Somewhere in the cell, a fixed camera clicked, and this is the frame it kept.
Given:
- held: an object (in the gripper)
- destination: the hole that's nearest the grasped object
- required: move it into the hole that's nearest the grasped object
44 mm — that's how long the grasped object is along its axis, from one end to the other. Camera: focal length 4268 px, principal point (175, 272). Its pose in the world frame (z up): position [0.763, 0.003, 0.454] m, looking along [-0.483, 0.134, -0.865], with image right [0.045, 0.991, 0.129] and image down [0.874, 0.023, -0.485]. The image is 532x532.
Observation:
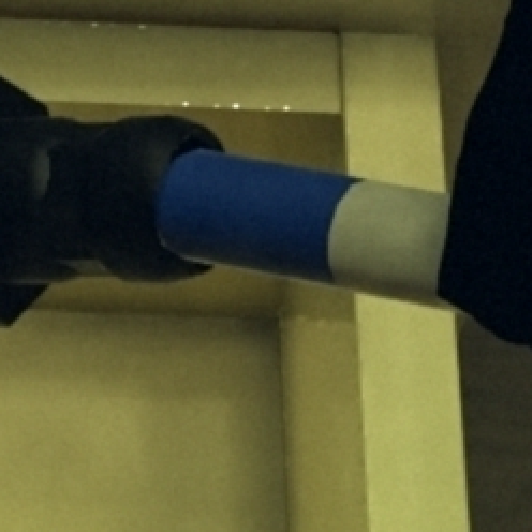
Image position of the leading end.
(180, 201)
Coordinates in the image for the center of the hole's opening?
(199, 200)
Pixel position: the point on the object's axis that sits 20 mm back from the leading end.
(391, 241)
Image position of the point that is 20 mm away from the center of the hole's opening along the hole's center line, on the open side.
(416, 199)
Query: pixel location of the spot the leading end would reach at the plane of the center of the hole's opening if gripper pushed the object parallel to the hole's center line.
(155, 201)
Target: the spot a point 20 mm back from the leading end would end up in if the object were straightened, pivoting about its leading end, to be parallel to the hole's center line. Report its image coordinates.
(402, 200)
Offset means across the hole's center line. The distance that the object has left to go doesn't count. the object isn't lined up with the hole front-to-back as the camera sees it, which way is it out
forward, toward the camera
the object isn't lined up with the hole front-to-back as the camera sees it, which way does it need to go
back, away from the camera
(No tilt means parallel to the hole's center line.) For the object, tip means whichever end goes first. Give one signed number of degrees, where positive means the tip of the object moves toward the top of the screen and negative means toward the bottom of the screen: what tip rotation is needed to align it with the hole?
-9.2
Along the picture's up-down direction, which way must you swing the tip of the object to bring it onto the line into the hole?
Downward
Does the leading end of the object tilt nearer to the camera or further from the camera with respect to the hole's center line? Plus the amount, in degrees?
further, 3.8 deg
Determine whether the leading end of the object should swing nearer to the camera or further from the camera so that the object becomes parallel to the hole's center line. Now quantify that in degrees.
nearer, 3.8 deg
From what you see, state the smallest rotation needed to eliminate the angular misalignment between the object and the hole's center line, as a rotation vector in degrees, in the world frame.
[1, -6, 8]
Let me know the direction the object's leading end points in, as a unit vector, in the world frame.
[-0.44, -0.75, -0.49]
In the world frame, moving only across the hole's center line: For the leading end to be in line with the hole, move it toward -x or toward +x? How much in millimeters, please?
-x, 3.1 mm
